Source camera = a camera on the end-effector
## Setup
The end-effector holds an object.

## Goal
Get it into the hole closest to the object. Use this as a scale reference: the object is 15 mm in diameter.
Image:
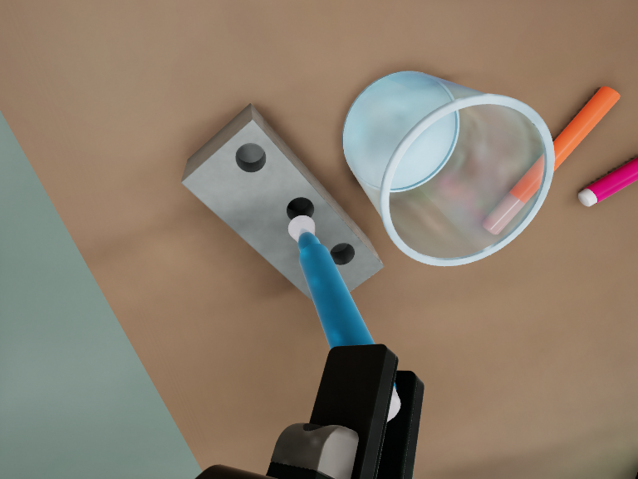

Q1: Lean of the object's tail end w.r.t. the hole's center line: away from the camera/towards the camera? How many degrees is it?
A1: 2° towards
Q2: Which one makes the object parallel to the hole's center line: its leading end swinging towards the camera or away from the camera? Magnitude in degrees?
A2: 2° towards
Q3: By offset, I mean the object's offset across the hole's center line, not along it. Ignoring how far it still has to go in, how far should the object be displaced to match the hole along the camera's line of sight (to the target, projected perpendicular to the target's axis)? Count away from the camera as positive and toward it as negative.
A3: +4.0 mm
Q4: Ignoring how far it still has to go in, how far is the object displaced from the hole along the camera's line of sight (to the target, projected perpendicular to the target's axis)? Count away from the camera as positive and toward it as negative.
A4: -4.0 mm
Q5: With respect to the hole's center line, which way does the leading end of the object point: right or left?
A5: left
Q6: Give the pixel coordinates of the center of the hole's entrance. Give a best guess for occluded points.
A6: (300, 210)
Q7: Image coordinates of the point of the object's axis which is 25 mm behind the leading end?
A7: (310, 247)
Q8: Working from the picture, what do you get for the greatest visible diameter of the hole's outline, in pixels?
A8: 28
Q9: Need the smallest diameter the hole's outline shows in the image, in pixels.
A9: 25
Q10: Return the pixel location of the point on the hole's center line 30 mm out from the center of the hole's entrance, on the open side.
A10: (307, 233)
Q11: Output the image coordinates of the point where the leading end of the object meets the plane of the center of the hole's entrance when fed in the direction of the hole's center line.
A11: (294, 205)
